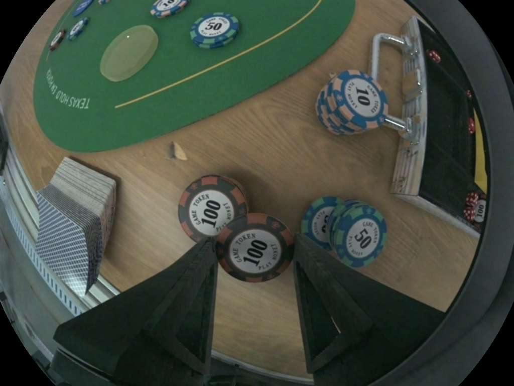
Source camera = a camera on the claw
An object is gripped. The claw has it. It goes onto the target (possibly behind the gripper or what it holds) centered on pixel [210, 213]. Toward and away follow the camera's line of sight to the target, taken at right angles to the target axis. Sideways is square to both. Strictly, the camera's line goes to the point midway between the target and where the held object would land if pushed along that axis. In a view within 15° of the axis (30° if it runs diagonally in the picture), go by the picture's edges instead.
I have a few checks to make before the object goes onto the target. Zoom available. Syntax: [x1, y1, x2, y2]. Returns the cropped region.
[140, 120, 390, 370]
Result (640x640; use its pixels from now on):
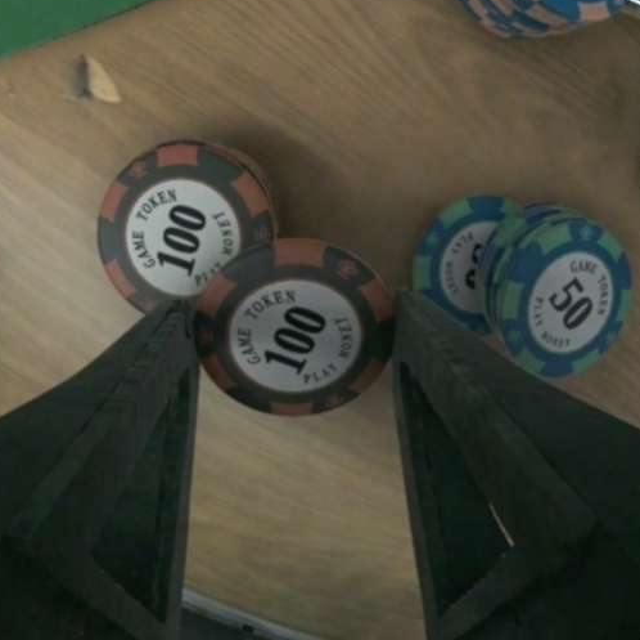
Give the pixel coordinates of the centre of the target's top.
(181, 238)
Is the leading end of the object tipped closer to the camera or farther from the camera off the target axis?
Closer
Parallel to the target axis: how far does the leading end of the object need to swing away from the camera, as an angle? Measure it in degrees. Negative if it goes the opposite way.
+9
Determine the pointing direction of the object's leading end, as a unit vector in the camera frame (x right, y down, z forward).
[-0.03, -0.23, 0.97]
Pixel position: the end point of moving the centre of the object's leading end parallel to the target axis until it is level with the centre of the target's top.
(294, 316)
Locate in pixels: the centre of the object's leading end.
(294, 331)
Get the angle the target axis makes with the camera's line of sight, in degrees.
16 deg
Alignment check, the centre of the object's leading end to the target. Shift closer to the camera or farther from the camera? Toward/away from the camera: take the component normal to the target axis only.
Closer
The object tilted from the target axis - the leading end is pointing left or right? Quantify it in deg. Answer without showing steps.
Left, 5 deg
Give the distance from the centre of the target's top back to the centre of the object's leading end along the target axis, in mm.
9 mm
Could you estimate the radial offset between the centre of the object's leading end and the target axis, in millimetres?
29 mm
